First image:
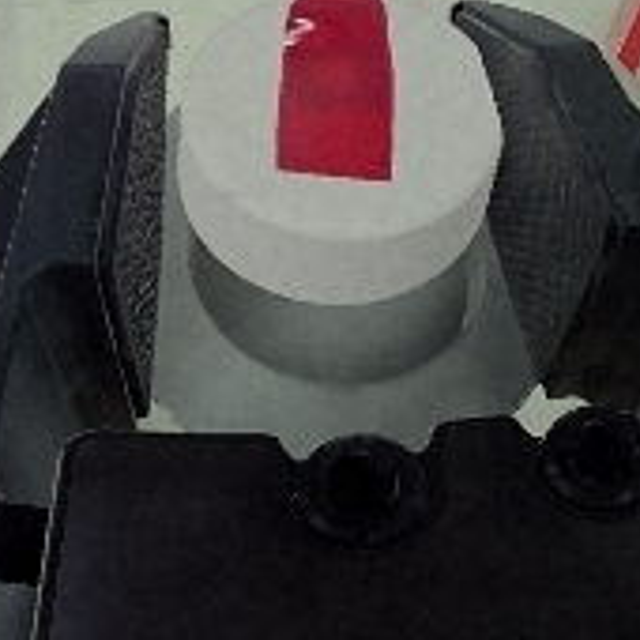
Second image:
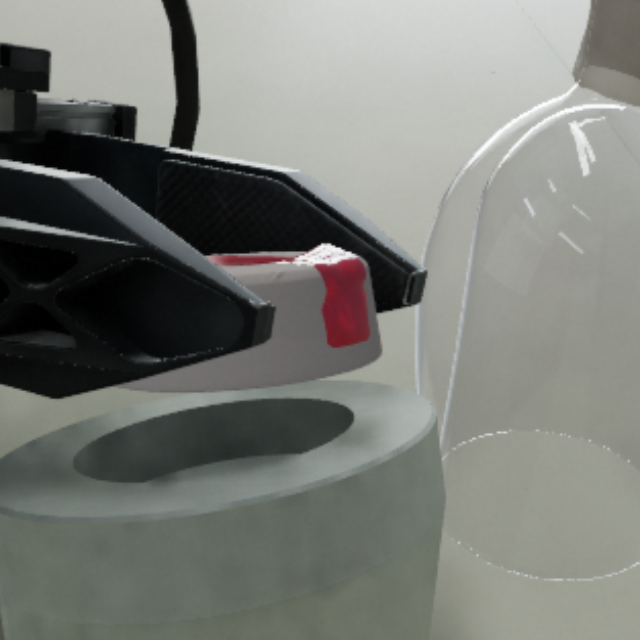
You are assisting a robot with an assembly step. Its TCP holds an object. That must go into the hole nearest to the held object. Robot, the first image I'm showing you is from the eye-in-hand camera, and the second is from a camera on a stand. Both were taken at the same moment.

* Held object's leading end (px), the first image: [336, 164]
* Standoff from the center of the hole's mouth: 10.8 mm
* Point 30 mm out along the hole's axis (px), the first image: [378, 112]
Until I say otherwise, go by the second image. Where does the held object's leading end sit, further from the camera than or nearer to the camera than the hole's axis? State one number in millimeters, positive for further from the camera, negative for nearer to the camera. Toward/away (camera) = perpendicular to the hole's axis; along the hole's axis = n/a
-2.5
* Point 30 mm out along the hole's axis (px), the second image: [185, 236]
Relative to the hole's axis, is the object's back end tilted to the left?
No
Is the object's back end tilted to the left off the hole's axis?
No
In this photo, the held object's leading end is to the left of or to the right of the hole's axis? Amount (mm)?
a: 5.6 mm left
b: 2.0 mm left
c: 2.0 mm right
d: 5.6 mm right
d
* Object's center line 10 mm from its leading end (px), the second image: [239, 295]
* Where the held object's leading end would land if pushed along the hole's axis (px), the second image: [256, 433]
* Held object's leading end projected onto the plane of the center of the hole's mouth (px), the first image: [326, 206]
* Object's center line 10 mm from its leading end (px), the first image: [342, 116]
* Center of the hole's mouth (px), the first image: [341, 243]
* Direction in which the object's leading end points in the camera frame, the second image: [0.04, 0.98, 0.18]
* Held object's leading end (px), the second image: [245, 362]
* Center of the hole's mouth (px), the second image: [217, 435]
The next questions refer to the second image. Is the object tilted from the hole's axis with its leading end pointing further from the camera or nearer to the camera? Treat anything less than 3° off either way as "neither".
neither
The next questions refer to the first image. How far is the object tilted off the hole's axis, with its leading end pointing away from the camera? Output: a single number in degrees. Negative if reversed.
-1
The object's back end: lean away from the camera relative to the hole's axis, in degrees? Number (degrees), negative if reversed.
1
